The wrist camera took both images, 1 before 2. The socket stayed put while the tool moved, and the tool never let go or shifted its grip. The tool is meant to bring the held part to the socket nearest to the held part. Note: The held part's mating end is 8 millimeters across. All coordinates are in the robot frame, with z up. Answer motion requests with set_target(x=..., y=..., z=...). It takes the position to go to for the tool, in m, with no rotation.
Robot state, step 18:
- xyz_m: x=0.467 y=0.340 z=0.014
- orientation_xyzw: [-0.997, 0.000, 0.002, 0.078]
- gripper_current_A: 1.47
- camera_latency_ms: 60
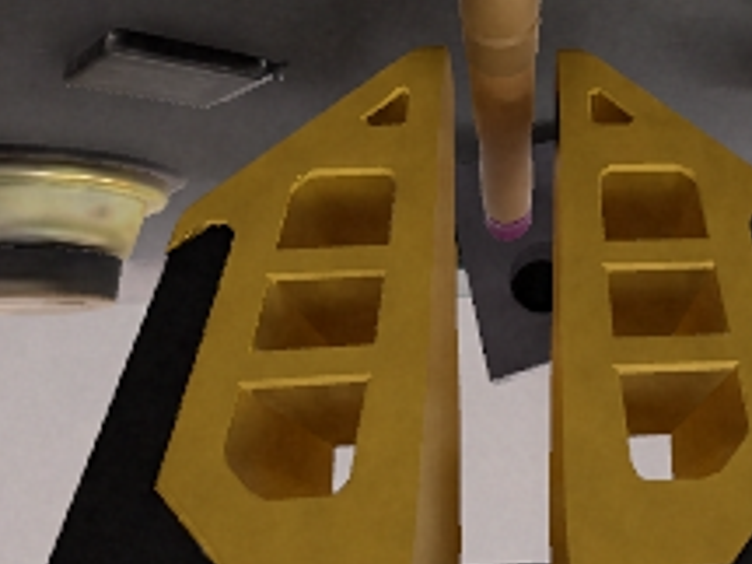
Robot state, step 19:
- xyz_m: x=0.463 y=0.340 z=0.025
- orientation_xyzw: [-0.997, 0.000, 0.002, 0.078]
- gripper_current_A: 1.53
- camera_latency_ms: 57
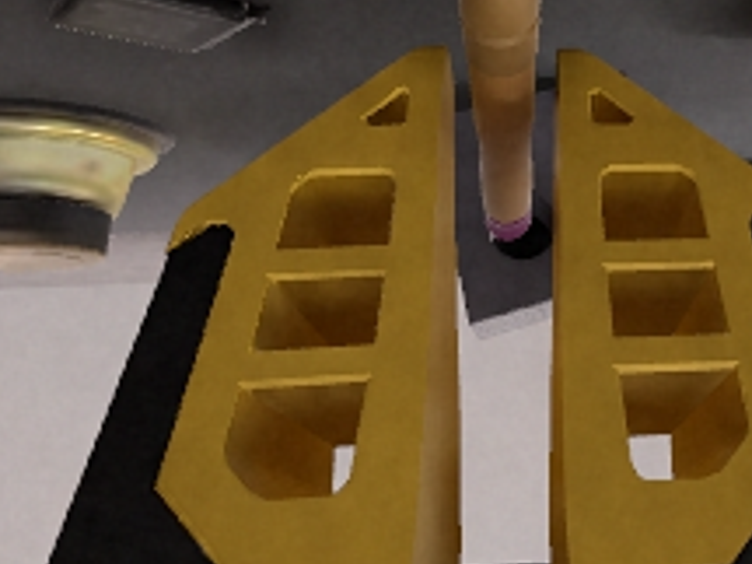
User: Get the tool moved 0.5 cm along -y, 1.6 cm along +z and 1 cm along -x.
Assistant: set_target(x=0.453, y=0.335, z=0.041)
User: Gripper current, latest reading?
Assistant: 1.53 A
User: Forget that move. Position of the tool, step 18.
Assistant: x=0.467 y=0.340 z=0.014
